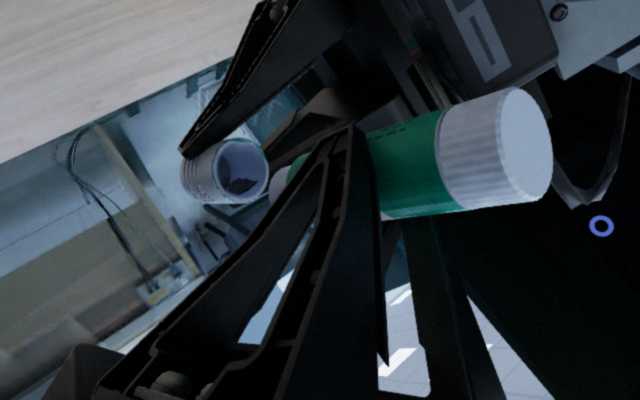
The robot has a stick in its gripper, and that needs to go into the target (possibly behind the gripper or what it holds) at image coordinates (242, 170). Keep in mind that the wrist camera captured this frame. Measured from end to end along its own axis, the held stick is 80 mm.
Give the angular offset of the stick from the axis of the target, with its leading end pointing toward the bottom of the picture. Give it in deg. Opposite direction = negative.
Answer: 7
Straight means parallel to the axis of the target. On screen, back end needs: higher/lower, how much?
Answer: Lower, 7°
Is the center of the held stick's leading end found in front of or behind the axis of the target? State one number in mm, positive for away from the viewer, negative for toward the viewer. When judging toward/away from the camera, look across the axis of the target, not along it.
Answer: 3.5
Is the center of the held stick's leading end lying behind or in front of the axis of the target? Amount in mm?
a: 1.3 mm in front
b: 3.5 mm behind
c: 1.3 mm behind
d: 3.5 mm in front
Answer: b
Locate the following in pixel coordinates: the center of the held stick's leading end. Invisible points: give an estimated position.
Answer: (293, 195)
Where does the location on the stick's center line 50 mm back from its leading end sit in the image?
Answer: (411, 169)
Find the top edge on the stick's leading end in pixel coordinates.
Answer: (289, 166)
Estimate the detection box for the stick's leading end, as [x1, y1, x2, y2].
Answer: [268, 166, 315, 224]
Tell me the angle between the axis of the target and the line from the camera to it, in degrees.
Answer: 31°
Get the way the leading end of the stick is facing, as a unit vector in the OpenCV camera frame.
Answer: [-0.64, 0.13, 0.76]
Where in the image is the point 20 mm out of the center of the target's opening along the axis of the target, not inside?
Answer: (272, 167)
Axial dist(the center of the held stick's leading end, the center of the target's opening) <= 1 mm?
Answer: No
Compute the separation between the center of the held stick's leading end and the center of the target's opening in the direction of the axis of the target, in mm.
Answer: 25.7 mm
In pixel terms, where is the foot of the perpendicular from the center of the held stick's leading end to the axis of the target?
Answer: (282, 166)
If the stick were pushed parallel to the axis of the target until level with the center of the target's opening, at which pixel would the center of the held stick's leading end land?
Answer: (252, 196)
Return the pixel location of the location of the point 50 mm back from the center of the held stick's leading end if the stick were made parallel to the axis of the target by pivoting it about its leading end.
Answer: (413, 193)
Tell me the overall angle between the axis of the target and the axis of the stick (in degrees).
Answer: 7°
